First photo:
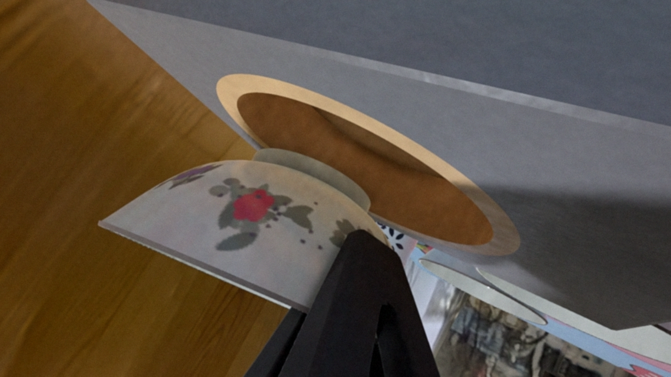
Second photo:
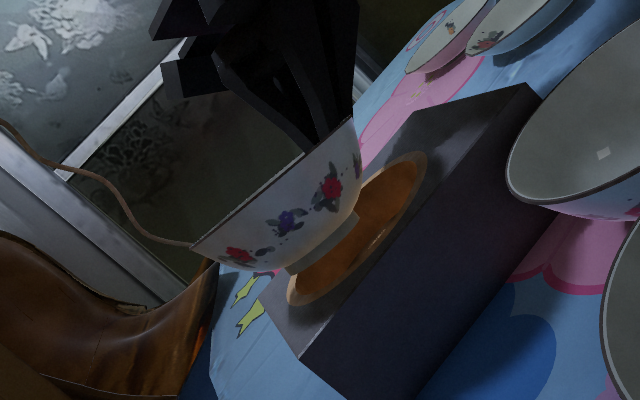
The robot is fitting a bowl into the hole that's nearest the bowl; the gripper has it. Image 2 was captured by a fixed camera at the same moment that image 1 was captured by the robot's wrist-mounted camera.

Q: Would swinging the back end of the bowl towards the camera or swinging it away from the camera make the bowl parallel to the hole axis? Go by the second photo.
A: towards
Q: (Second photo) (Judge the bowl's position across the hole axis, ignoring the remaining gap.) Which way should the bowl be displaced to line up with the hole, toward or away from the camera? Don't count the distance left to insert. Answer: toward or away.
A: away
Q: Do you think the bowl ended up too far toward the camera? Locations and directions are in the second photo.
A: Yes
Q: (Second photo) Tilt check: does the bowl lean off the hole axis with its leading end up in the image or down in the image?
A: down
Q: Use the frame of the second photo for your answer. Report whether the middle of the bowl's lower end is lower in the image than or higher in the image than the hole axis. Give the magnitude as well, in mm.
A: lower, 15.3 mm
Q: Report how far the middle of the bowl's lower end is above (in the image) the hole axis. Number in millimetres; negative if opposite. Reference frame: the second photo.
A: -15.3
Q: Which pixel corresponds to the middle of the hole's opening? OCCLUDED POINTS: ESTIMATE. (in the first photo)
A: (357, 178)
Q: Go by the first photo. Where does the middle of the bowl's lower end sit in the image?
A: (311, 183)
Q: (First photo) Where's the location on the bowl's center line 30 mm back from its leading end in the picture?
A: (271, 272)
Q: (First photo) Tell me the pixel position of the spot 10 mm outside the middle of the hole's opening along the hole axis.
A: (340, 208)
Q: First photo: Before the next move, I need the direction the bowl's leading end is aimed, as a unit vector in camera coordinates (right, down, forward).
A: [0.37, -0.87, 0.33]
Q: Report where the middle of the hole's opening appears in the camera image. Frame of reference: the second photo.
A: (353, 225)
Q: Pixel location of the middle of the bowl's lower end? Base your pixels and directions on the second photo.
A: (324, 245)
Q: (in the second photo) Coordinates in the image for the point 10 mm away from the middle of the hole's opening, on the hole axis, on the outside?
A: (337, 211)
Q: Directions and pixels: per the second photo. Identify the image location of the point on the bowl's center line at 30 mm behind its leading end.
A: (280, 193)
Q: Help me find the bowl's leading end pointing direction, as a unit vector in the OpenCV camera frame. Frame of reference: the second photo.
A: [0.64, 0.77, 0.09]
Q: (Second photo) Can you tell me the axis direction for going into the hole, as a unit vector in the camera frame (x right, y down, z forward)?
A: [0.73, 0.65, 0.20]
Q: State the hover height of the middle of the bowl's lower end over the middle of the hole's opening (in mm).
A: 5.8 mm
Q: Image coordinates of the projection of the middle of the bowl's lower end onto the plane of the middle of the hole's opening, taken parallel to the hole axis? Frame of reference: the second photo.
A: (334, 254)
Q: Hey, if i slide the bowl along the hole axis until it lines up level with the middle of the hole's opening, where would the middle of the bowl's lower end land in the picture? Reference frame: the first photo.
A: (320, 168)
